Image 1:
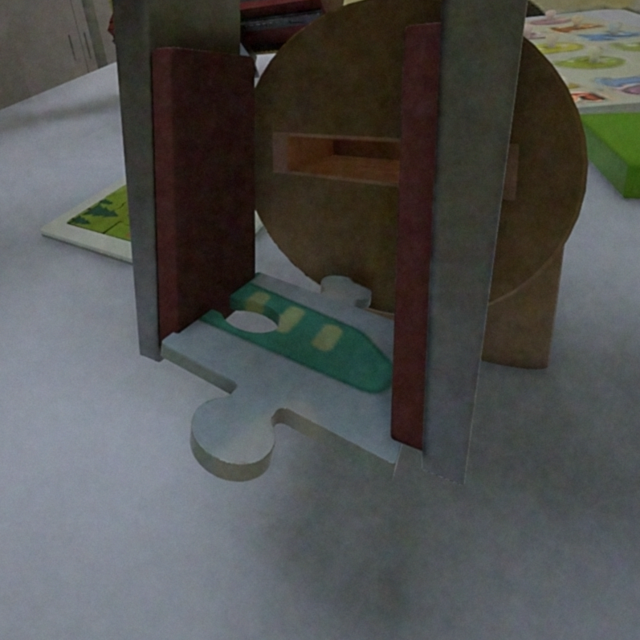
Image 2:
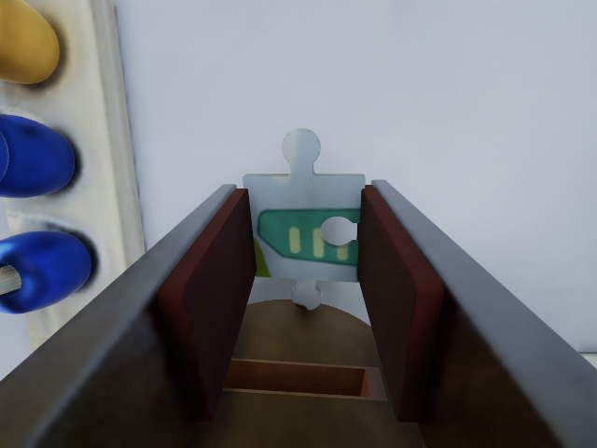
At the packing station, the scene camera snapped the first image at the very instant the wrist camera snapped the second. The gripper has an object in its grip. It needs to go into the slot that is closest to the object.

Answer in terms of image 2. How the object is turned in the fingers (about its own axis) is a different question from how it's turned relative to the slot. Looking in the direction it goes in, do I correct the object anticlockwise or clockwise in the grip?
anticlockwise

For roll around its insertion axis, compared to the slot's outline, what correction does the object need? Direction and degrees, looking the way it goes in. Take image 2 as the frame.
Counterclockwise 6.9°

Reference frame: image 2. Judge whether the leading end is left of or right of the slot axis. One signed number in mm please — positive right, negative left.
3.0

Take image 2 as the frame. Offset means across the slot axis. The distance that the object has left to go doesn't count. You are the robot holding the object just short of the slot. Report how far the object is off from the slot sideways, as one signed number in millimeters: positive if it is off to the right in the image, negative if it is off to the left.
+3.0 mm

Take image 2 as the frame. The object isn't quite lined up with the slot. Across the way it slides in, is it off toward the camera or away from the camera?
away

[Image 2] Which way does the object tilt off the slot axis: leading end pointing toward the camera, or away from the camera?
away
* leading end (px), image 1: (351, 283)
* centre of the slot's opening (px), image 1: (375, 160)
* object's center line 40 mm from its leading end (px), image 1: (253, 408)
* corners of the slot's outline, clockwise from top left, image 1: (287, 135), (492, 147), (489, 193), (287, 170)
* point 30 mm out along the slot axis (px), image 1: (296, 196)
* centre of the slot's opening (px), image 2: (290, 377)
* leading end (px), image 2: (307, 307)
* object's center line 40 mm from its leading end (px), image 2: (302, 169)
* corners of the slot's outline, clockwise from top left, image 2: (217, 359), (365, 368), (371, 397), (207, 386)
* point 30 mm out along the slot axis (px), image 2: (296, 253)
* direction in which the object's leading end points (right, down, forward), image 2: [0.04, 0.91, 0.42]
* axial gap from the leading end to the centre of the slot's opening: 0.4 mm
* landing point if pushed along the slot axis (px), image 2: (306, 308)
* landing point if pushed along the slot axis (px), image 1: (352, 283)

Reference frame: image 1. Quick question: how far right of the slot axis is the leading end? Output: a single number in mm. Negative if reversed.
-2.7

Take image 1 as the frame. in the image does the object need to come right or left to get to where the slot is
right

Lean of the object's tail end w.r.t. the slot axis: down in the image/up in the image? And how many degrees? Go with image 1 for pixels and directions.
up, 2.2°
